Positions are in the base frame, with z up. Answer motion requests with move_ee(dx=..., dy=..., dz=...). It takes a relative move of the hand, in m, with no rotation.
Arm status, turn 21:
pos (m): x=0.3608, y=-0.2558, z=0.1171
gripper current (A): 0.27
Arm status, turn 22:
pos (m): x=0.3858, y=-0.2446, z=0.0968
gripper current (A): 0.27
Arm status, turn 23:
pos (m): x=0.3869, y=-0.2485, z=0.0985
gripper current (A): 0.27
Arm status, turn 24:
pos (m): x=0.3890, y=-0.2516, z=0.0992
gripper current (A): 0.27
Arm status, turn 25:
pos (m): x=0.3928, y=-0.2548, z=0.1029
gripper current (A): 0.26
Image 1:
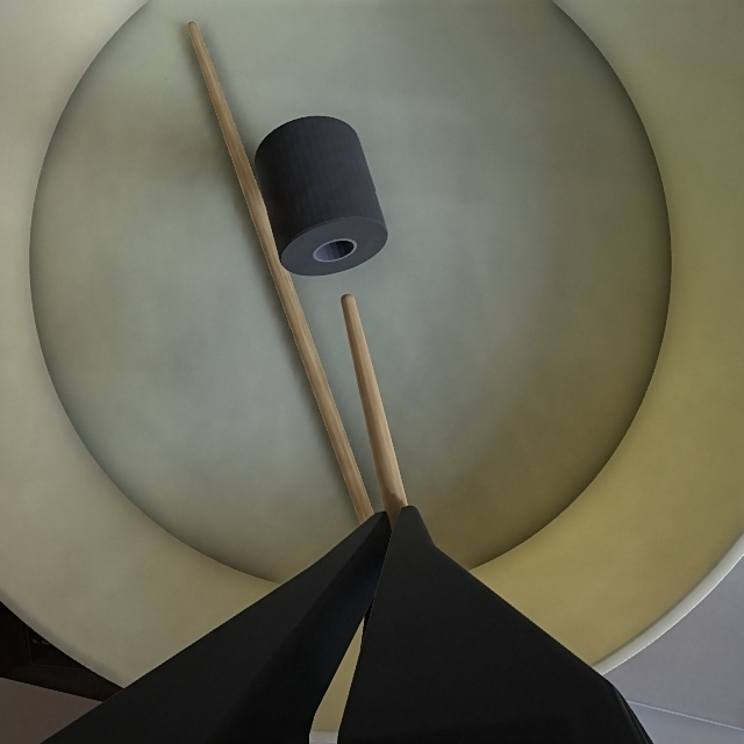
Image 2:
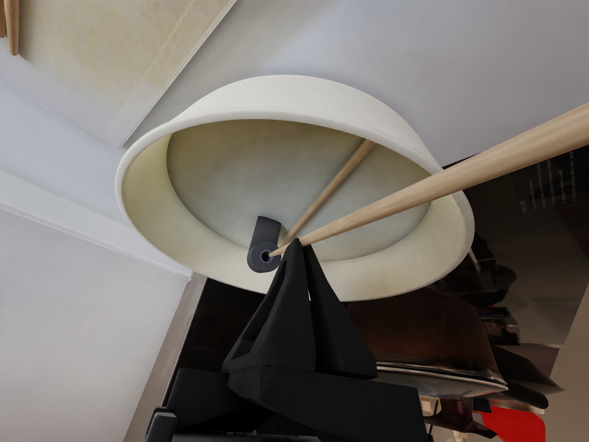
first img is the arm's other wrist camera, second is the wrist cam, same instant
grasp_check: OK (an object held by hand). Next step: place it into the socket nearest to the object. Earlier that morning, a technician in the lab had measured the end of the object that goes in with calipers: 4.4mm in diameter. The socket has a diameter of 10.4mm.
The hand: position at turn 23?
x=0.3869, y=-0.2485, z=0.0985
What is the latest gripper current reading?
0.26 A
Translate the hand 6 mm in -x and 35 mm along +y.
move_ee(dx=-0.0060, dy=0.0350, dz=0.0000)
